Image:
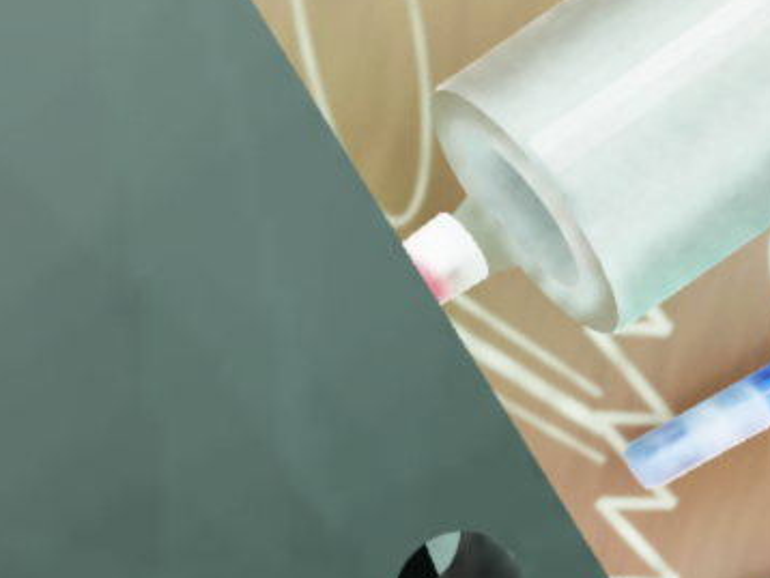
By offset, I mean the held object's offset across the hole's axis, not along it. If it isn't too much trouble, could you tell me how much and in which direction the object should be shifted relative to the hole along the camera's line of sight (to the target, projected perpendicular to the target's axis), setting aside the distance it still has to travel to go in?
4.3 mm toward the camera
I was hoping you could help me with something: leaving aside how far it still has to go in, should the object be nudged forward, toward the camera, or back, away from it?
forward
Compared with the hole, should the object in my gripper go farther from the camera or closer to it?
It should go closer to the camera.
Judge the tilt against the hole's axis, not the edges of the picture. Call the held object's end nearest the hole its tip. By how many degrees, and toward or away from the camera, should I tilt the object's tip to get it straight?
4 degrees, toward the camera.
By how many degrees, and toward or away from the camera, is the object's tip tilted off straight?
4 degrees, away from the camera.
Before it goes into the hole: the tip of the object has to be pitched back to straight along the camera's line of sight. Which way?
Toward the lens
